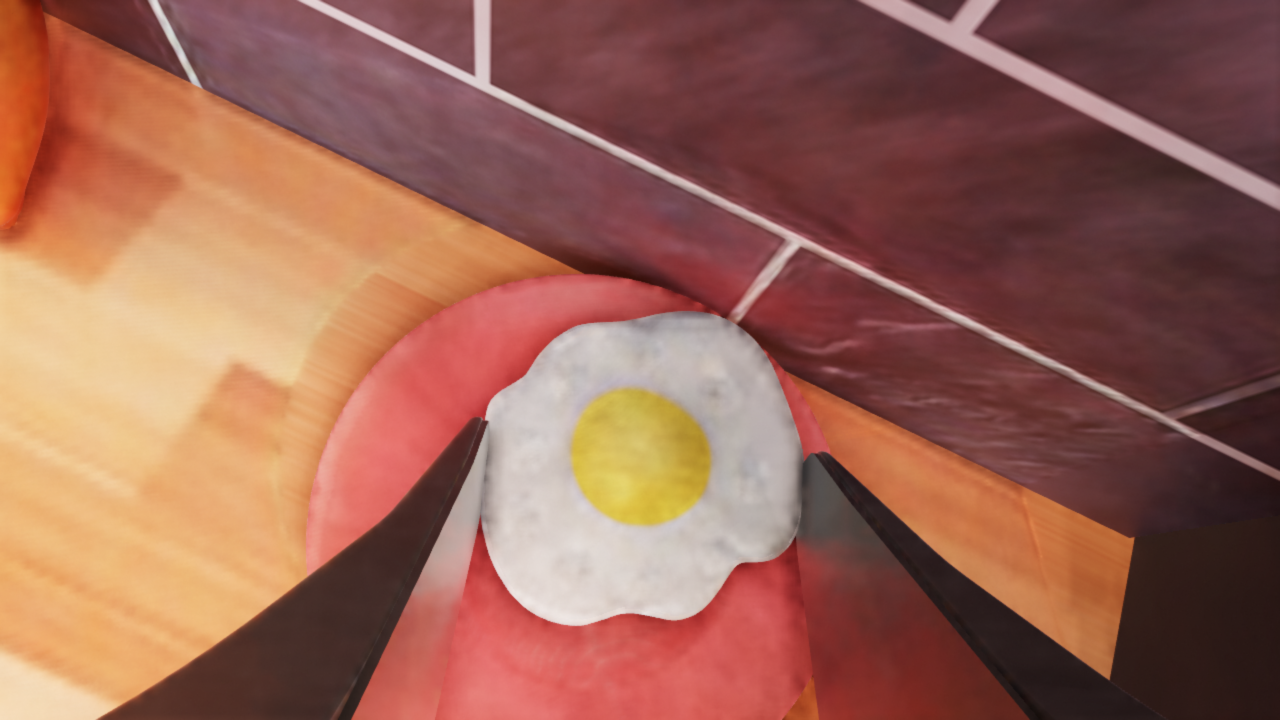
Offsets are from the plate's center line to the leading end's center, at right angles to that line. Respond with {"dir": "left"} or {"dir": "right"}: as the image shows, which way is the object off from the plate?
{"dir": "right"}
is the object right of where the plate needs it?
yes
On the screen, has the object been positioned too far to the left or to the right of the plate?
It has been positioned too far to the right.
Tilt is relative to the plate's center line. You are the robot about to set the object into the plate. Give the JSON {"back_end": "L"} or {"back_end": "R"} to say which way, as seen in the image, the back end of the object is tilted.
{"back_end": "L"}
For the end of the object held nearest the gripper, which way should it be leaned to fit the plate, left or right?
right
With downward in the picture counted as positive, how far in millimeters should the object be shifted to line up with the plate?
+9 mm
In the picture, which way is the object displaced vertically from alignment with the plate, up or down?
Up
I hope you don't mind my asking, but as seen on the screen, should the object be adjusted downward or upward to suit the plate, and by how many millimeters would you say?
Downward, 9 mm
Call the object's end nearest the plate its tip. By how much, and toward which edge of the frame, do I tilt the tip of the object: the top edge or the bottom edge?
4° toward the bottom edge
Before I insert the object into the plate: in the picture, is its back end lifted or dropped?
Dropped
